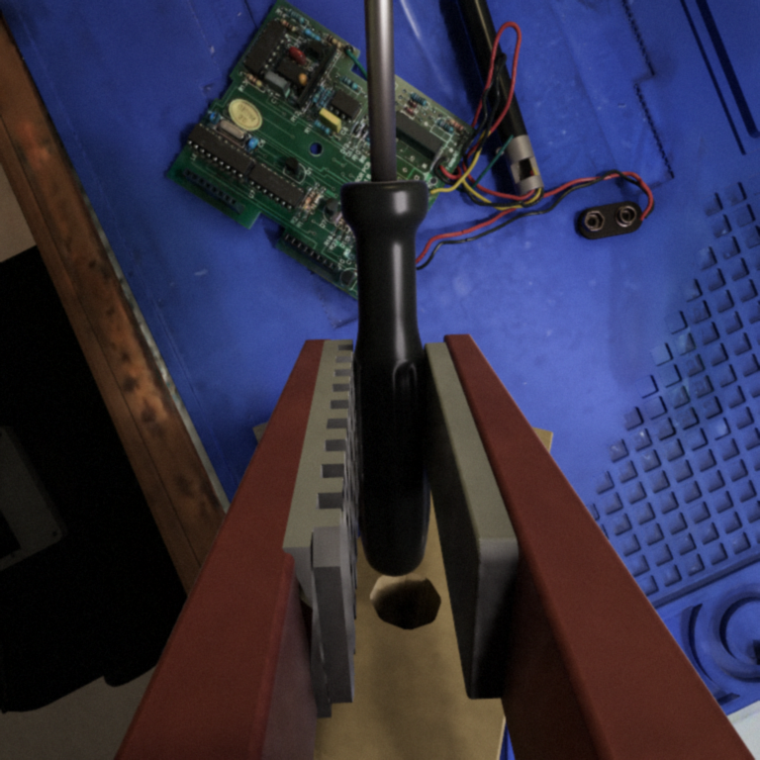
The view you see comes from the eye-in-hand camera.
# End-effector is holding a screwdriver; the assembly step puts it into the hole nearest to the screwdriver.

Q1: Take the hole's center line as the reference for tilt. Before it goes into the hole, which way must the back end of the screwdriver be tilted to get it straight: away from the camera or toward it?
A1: The back end must be tilted 3° toward the camera.

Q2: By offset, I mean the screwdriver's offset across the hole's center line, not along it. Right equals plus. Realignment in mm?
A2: 2.7 mm

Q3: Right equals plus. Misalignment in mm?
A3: -2.7 mm

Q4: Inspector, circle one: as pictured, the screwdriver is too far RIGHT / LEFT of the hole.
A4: Left

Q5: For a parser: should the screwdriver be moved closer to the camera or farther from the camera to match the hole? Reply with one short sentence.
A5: It should be moved farther from the camera.

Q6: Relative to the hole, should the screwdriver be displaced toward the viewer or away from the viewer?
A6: Away from the viewer

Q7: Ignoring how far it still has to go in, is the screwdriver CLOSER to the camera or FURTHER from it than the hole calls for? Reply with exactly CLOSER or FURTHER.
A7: CLOSER

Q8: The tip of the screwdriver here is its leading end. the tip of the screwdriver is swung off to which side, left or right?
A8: right
